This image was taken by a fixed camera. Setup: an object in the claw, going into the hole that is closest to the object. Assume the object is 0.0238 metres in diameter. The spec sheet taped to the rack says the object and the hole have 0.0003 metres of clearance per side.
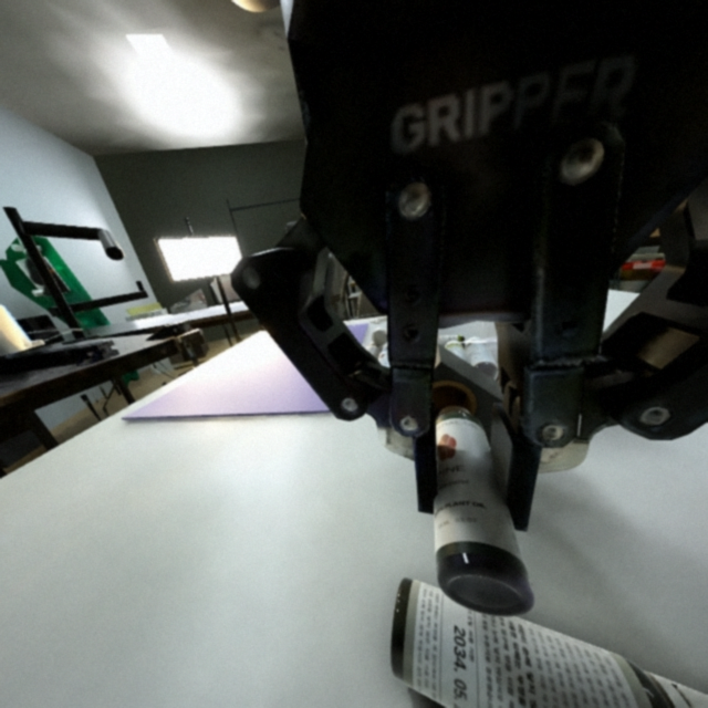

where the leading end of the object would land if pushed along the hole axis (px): [452, 409]

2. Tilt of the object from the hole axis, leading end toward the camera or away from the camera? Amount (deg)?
toward, 4 degrees

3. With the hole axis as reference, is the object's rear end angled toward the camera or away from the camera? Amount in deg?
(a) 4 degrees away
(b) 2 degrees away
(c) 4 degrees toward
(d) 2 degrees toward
a

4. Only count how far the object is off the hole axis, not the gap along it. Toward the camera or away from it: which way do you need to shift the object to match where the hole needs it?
Toward
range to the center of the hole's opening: 14.2 cm

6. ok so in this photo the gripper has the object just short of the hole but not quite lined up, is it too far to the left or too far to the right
too far to the right
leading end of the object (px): [454, 418]
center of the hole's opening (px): [446, 404]
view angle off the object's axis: 40 degrees
